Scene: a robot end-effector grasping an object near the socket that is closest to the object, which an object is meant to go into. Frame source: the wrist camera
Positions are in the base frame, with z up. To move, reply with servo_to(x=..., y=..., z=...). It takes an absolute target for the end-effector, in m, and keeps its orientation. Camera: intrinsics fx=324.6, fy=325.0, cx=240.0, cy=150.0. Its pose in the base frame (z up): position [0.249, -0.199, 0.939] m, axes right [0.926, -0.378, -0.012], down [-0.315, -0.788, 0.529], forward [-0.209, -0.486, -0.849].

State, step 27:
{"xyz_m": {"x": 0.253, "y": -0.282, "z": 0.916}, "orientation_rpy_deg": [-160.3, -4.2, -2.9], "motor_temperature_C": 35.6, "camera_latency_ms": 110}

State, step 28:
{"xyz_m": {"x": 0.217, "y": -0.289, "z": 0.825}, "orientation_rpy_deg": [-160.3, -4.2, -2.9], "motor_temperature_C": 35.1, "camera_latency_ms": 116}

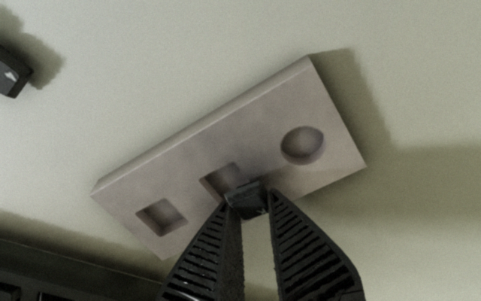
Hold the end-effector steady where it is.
servo_to(x=0.217, y=-0.289, z=0.825)

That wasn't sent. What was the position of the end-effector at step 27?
{"x": 0.253, "y": -0.282, "z": 0.916}
